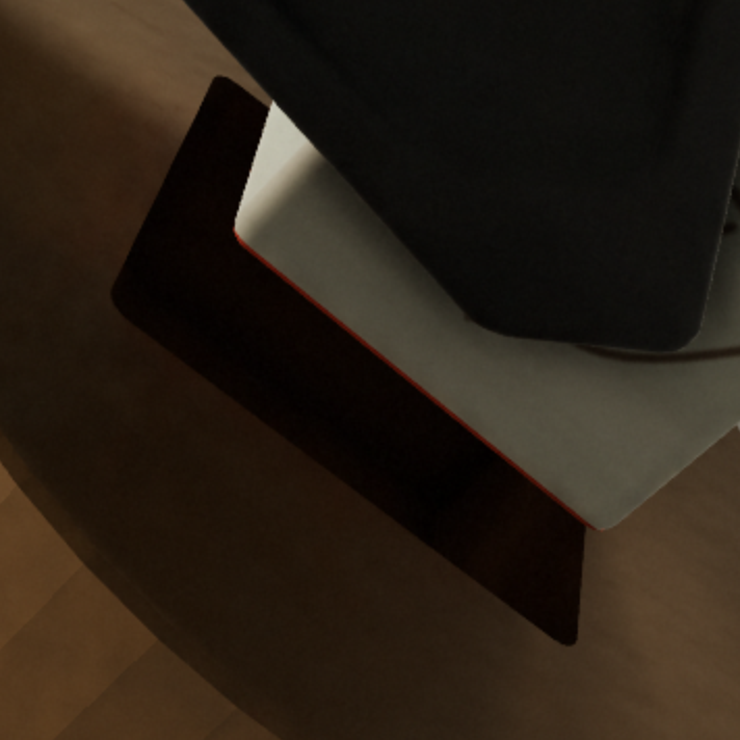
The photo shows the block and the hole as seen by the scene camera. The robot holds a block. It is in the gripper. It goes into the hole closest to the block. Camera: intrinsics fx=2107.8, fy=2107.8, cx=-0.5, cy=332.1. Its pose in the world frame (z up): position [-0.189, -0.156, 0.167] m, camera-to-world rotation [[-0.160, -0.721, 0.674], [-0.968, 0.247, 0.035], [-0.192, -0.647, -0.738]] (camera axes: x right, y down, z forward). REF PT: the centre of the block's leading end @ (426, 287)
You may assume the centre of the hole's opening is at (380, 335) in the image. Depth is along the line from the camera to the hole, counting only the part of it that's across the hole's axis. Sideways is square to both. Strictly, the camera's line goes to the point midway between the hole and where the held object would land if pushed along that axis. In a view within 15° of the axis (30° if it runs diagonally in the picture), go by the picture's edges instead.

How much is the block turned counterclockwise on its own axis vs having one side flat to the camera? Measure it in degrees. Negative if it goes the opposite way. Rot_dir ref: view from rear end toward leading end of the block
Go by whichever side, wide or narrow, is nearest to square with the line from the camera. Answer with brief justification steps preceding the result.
Across its leading end, its midline runs from (251, 142) to (596, 427)
Square to the camera, that would run from (265, 124) to (591, 454)
So it's rolled about 16° counterclockwise
Final answer: 16
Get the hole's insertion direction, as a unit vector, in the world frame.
[0.00, 0.70, -0.72]
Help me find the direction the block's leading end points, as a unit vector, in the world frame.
[-0.04, 0.75, -0.66]
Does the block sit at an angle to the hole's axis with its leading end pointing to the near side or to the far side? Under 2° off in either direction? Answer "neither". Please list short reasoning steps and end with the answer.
If it were straight, the block would be seen about 65° from end-on
It's seen about 70° from end-on
Its rear end leans 70 - 65 = 5° to the far side, so its leading end points to the near side
Final answer: near side
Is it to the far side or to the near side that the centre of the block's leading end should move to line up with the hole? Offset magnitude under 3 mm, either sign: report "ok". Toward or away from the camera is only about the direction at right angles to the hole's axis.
ok
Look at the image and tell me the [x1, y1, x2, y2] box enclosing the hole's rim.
[105, 67, 597, 658]
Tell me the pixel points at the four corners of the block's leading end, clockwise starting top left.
(275, 63), (591, 326), (603, 549), (221, 238)
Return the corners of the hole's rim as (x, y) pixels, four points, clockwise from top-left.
(215, 67), (597, 360), (578, 658), (105, 303)
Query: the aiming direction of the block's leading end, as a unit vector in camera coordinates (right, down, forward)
[-0.59, 0.64, 0.49]
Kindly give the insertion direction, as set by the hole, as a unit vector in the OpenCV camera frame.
[-0.54, 0.64, 0.55]
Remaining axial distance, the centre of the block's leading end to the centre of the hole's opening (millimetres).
4.8 mm
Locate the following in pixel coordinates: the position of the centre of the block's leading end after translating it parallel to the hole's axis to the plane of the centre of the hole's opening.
(380, 333)
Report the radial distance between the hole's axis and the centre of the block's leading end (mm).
0.2
